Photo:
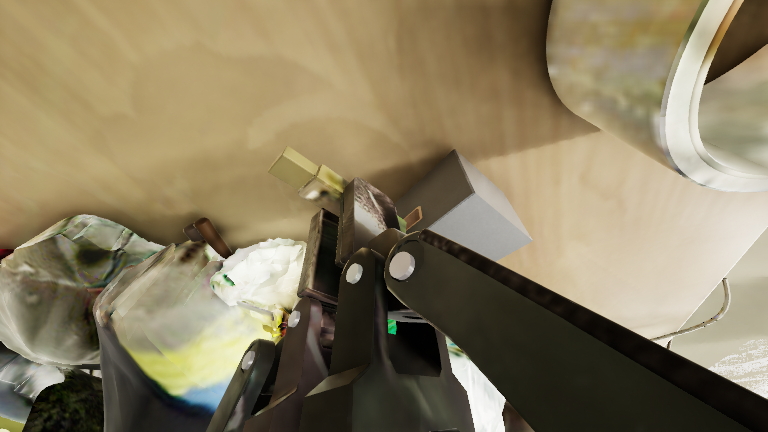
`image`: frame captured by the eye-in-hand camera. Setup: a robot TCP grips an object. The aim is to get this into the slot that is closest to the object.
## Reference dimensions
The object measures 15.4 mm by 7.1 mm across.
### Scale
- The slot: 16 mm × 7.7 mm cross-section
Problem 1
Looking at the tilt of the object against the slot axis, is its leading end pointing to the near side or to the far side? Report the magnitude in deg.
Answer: far side, 7°

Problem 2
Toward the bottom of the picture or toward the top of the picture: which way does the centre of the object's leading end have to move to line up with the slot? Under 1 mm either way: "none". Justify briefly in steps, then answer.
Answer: Leading end at (393, 233), slot at (406, 223)
Gap along the axis ≈ 3.2 mm
Pushed straight in, it lands at (399, 236)
Its miss has a component of 15.1 px toward the bottom of the picture
Scale that way ≈ 2.19 px/mm
Offset = 15.1 / 2.19 = 6.9 mm
=> up

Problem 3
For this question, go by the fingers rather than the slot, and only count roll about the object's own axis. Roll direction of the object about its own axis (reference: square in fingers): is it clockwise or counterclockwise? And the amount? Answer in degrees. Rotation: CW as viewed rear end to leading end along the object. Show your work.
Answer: Across its leading end, its midline runs from (393, 239) to (394, 226)
Square in the fingers, that would run from (394, 238) to (392, 227)
So it's rolled about 15° clockwise
=> clockwise, 15°

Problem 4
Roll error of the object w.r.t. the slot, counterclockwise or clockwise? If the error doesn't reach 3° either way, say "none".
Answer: clockwise

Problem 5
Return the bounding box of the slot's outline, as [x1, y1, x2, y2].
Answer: [395, 207, 419, 238]

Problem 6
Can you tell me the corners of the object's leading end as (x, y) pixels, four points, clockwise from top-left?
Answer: (382, 231), (406, 220), (406, 234), (381, 244)

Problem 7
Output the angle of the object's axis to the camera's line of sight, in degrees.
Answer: 55°

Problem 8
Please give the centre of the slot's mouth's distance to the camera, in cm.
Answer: 11.1 cm

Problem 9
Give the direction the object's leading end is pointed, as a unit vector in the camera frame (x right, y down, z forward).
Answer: [0.71, 0.47, 0.52]
